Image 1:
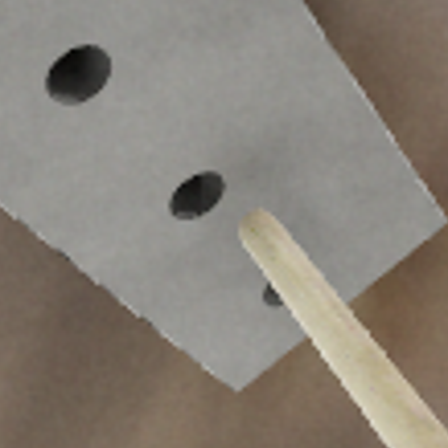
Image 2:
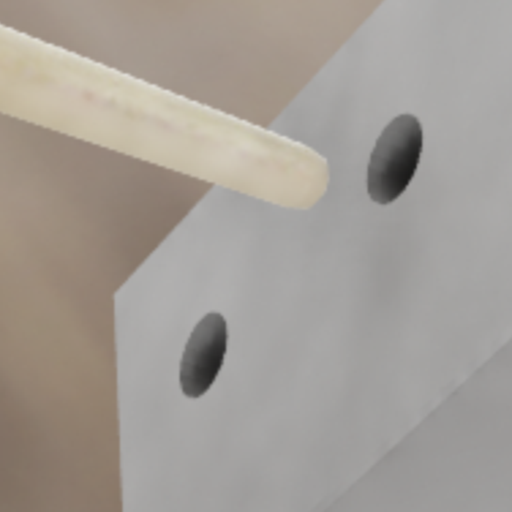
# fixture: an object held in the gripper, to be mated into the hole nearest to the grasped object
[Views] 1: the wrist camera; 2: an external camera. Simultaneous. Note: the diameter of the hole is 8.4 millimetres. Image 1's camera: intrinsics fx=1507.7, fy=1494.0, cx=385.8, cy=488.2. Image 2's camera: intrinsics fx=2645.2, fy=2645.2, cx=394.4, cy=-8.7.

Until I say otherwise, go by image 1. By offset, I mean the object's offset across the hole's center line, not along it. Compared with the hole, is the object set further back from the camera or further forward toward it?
Further back
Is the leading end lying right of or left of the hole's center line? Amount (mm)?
Right, 4 mm
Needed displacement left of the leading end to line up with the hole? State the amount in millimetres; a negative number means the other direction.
4
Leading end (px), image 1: (249, 218)
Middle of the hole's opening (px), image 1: (197, 196)
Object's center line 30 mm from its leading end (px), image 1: (368, 375)
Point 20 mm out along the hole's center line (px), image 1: (273, 296)
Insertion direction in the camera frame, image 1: [-0.54, -0.73, 0.41]
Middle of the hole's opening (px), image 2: (394, 158)
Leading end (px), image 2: (320, 185)
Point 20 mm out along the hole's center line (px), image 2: (199, 85)
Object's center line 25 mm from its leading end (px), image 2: (65, 92)
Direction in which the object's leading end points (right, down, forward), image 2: [0.82, 0.34, 0.46]
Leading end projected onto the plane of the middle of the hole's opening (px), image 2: (381, 207)
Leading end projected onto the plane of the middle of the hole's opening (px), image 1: (226, 187)
